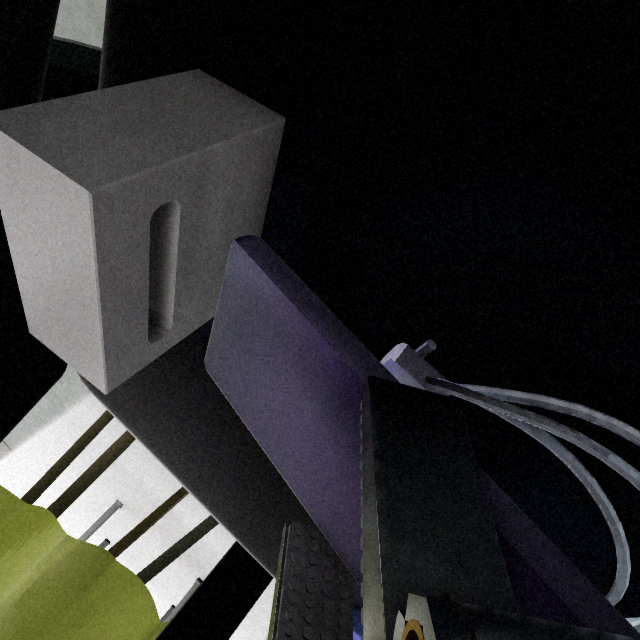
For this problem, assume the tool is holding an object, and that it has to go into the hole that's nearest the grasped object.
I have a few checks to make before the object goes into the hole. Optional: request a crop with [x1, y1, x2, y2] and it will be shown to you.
[50, 120, 440, 510]
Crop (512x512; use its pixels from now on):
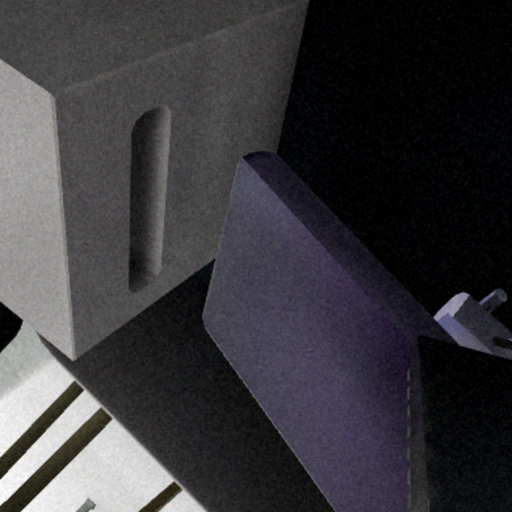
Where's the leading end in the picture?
(231, 240)
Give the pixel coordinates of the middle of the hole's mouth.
(148, 209)
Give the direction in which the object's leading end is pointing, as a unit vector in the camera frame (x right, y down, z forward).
[-0.60, -0.65, 0.46]
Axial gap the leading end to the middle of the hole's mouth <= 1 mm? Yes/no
no
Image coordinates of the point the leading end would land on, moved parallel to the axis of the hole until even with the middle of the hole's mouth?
(176, 202)
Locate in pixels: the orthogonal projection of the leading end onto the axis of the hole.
(205, 250)
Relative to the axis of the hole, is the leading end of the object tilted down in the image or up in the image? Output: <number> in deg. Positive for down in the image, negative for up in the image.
-13
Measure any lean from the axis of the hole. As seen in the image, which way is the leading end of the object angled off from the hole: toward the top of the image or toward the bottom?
top
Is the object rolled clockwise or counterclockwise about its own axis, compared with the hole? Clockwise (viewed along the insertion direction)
clockwise
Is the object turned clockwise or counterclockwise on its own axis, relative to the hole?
clockwise
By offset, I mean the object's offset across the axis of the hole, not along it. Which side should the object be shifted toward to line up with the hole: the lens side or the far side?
the lens side
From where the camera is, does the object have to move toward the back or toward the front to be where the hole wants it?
front
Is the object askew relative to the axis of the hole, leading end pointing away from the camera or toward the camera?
away
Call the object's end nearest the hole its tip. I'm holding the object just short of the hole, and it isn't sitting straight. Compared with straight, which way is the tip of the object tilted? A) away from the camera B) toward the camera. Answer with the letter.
A
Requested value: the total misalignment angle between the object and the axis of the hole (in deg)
19°
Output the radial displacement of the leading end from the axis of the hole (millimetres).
11.5 mm
